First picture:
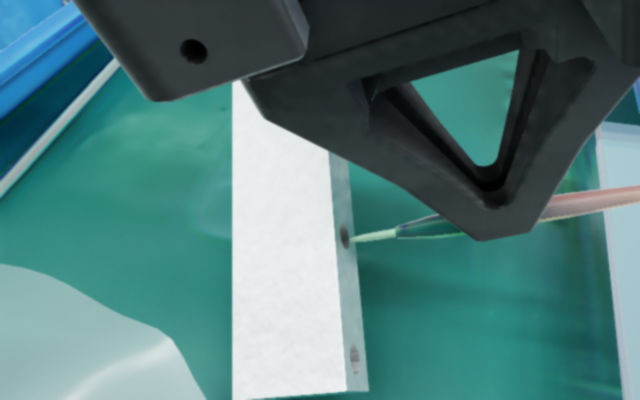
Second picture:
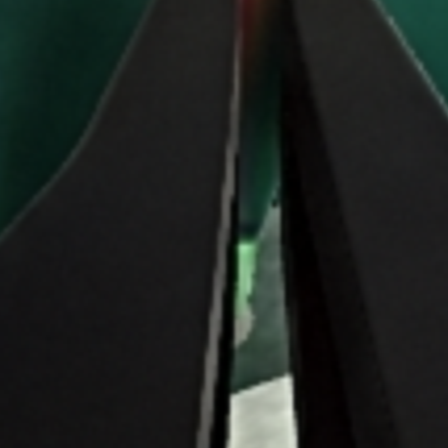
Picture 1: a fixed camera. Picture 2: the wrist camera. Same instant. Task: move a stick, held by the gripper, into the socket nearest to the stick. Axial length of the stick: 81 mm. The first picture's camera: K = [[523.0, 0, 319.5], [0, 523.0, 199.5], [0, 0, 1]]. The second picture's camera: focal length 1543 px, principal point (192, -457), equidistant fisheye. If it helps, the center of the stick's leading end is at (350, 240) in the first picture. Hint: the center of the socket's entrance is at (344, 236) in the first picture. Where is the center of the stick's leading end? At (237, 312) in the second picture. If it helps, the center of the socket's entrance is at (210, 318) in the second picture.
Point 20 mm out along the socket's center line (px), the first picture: (414, 223)
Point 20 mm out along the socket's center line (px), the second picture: (218, 193)
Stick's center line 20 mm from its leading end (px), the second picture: (248, 179)
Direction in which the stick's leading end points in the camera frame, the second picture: [-0.02, 0.89, 0.46]
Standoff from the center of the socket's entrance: 2 mm
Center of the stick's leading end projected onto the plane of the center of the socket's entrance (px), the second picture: (236, 324)
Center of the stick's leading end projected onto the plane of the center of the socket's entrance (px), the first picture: (343, 241)

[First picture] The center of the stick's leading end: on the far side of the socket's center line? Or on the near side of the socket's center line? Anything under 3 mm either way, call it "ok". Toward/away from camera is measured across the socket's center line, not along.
ok

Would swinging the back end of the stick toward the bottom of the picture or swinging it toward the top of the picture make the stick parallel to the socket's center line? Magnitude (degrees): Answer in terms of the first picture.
Up, 1.2°

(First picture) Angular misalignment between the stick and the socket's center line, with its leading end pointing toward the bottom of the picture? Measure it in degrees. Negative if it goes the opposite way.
-1.2

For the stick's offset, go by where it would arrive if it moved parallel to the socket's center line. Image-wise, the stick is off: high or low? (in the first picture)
Low

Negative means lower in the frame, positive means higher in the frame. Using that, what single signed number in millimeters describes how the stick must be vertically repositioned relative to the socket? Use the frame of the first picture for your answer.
+1 mm

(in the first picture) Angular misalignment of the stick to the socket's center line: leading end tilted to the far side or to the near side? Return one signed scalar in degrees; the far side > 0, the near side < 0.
-1.4

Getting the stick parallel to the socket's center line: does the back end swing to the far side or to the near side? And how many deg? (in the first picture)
Near side, 1.4°

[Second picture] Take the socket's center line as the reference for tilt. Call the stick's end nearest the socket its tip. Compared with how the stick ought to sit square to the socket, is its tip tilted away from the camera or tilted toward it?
Toward it

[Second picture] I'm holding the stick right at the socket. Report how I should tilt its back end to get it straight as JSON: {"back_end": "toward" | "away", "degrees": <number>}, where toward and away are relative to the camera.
{"back_end": "toward", "degrees": 1.8}
